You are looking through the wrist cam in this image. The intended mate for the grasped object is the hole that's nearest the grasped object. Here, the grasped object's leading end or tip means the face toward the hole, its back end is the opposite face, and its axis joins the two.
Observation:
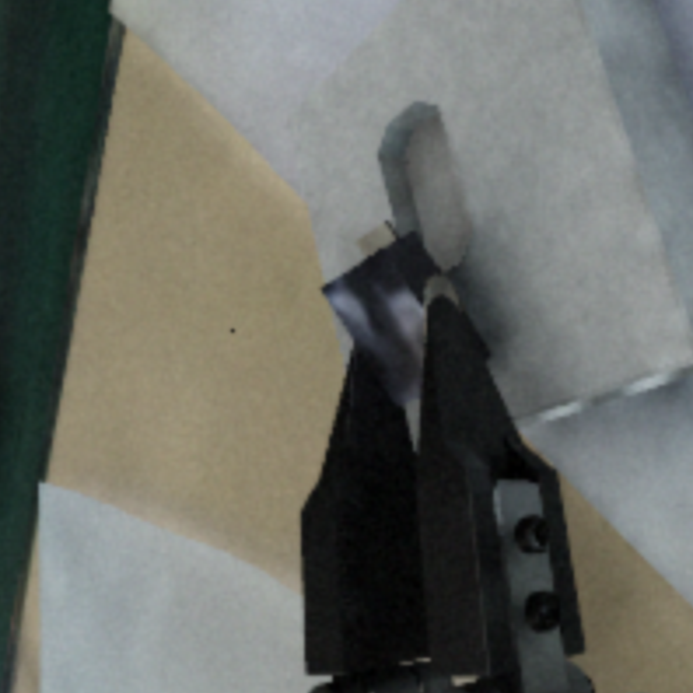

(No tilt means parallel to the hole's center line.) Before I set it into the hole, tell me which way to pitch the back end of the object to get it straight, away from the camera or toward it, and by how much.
Away from the camera by 13°

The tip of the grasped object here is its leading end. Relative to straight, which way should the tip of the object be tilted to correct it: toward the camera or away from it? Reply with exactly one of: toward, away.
toward

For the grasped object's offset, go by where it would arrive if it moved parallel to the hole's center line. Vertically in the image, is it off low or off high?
Low

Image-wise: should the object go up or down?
Up

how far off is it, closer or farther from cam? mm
closer, 11 mm

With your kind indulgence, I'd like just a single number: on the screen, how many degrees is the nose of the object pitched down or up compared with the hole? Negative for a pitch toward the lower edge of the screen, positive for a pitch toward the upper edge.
+22°

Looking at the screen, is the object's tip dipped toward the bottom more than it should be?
No
